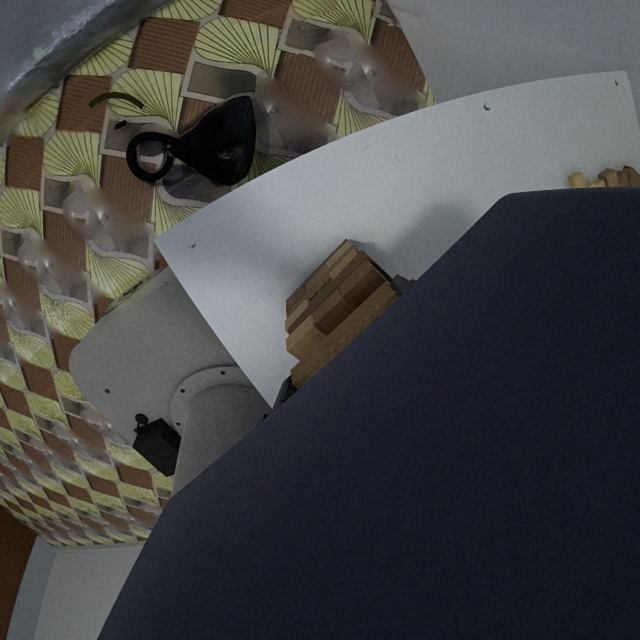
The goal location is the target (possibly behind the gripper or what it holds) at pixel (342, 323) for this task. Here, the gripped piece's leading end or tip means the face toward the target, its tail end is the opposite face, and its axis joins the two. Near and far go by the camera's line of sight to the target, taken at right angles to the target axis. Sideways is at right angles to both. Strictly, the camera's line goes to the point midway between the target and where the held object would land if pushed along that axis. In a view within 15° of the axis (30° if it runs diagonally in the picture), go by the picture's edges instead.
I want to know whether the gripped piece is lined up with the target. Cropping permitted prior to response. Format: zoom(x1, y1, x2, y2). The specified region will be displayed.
zoom(270, 250, 440, 420)
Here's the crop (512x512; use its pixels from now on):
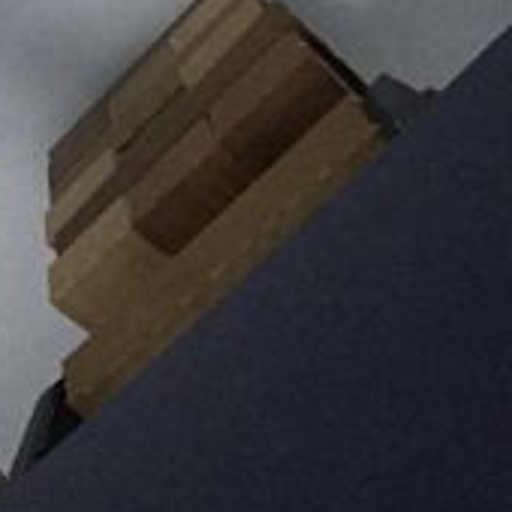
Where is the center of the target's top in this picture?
(218,221)
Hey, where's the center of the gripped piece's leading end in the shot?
(242,271)
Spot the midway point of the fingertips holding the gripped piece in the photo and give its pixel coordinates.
(236,279)
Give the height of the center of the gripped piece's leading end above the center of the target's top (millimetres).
15.3 mm
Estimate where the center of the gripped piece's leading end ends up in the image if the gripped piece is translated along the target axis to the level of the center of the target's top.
(224,227)
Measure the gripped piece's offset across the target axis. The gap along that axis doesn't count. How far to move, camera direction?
1.6 mm toward the camera.
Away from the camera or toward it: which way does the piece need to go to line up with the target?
toward
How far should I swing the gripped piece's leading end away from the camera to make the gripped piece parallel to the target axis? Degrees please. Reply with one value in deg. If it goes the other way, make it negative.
1
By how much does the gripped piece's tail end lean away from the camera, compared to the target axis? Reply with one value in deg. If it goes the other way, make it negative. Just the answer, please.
1
